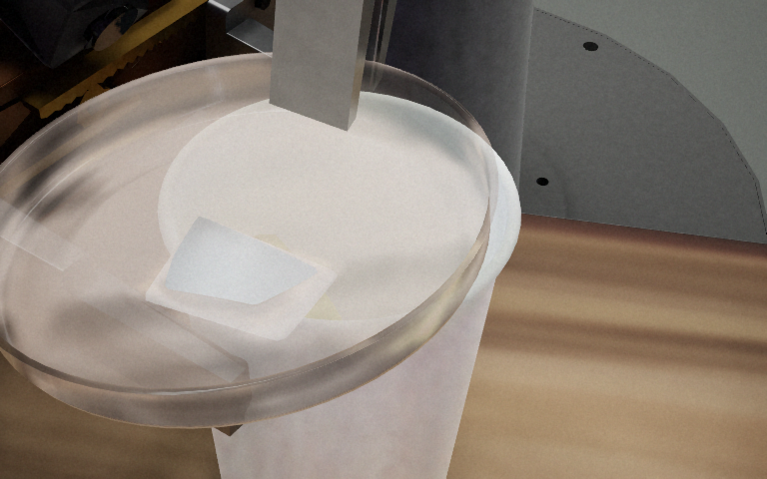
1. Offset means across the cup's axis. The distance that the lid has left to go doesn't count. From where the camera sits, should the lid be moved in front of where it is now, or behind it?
behind

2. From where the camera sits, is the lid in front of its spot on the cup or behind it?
in front

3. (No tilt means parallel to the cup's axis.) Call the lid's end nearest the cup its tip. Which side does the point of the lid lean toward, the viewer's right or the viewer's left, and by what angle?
The viewer's right, 9°

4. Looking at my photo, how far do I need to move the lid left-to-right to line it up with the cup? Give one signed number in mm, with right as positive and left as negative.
+19 mm

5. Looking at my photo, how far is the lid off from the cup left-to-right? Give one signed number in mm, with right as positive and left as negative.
-19 mm

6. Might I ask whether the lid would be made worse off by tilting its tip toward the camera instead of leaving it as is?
Yes
